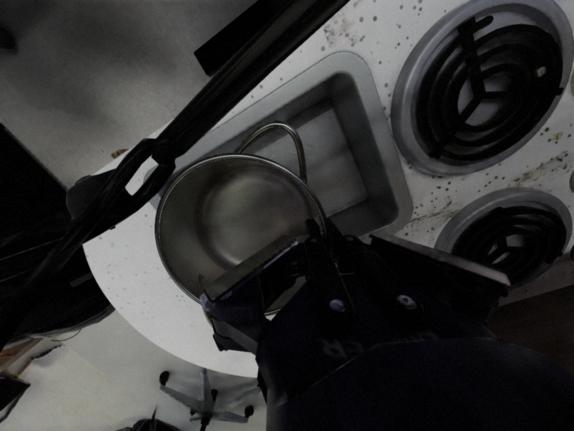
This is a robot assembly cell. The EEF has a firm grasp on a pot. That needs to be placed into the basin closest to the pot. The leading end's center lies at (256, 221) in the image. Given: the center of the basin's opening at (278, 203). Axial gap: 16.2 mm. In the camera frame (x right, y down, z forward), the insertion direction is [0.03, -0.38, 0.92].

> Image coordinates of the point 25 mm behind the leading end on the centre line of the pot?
(251, 229)

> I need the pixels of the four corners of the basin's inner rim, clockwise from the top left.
(150, 186), (349, 63), (403, 219), (233, 290)

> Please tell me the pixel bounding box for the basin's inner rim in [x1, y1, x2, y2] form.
[150, 63, 403, 290]

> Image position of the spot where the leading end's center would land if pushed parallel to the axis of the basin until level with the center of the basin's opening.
(259, 215)

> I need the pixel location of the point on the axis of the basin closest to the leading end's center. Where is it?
(277, 208)

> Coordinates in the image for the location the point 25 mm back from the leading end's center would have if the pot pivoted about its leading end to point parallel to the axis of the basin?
(251, 232)

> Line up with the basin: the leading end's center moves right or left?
right

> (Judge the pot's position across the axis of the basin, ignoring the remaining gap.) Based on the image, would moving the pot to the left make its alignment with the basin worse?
Yes

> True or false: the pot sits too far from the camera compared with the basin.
True

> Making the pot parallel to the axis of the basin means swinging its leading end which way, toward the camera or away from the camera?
toward
